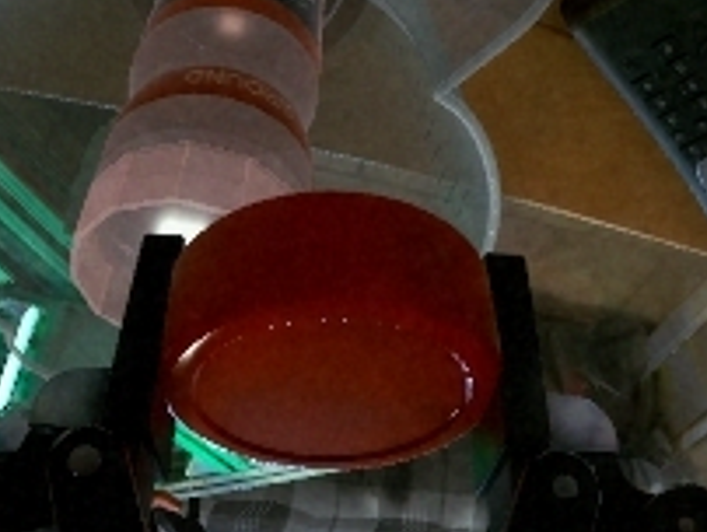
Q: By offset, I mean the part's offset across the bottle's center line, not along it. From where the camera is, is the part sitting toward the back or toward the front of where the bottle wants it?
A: front
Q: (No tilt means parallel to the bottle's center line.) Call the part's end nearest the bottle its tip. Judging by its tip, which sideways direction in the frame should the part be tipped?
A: Right
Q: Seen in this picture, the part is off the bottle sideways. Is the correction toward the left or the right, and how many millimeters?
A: Toward the left, 26.9 mm
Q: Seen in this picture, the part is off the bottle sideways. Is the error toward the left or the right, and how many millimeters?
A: Toward the right, 26.9 mm
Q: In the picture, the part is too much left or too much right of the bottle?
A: Too much right
